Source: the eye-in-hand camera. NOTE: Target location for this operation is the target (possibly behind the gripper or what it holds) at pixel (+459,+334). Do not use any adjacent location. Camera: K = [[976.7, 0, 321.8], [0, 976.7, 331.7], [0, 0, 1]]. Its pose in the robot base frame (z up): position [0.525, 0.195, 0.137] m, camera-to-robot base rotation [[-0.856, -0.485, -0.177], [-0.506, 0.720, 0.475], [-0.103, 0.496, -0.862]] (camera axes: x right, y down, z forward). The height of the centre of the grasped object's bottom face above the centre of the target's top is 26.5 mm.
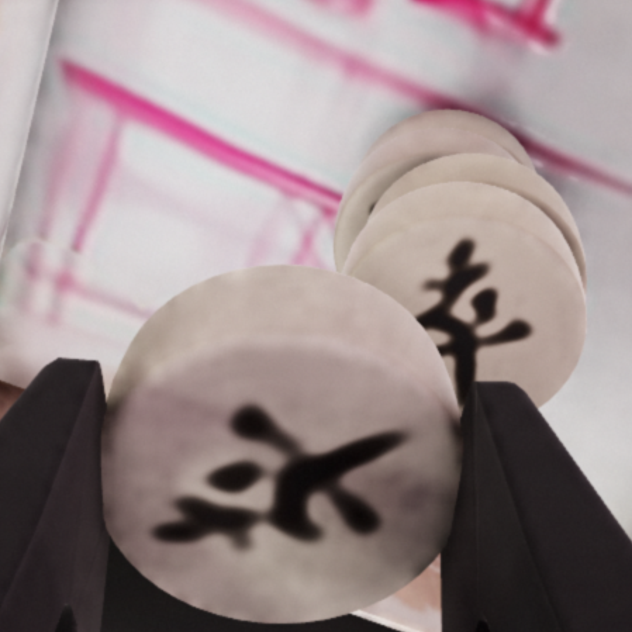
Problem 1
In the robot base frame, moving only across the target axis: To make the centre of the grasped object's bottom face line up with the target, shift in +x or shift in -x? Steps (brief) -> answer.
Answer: Move right ≈ 15.1 mm, along [-0.88, -0.47, 0.00]
Move away from the camera ≈ 6.9 mm, along [-0.47, 0.88, 0.00]
x: 15.1 × -0.88 + 6.9 × -0.47 = -16.5 mm
Answer: -x
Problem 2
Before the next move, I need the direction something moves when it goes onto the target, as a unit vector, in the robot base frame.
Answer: [0.00, 0.00, -1.00]
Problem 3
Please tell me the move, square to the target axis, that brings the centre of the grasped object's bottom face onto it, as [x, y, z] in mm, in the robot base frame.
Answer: [-16.6, -1.0, 0.0]
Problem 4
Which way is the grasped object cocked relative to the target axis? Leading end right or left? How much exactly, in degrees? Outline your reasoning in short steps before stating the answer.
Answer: Leading end at [283, 409]
10 mm back along its center line: [281, 491]
If it were straight, that would be at [264, 489]
The difference has a component of 17.3 px right
At about 14.21 px/mm, that's 17.3 / 14.21 = 1.2 mm
Its rear end leans asin(1.2 / 10) = 7° that way, so its leading end points left
Answer: 7° left
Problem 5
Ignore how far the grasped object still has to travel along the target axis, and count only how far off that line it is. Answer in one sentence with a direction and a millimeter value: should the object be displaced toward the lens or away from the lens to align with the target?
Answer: It should be displaced 6.9 mm away from the lens.
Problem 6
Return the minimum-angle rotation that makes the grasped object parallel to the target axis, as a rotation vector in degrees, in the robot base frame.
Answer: [-3, 6, 0]
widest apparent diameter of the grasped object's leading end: 336 px
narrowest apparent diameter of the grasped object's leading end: 274 px
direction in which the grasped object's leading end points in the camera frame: [-0.02, -0.51, 0.86]
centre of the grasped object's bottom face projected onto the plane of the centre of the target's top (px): [319, 262]
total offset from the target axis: 16.6 mm
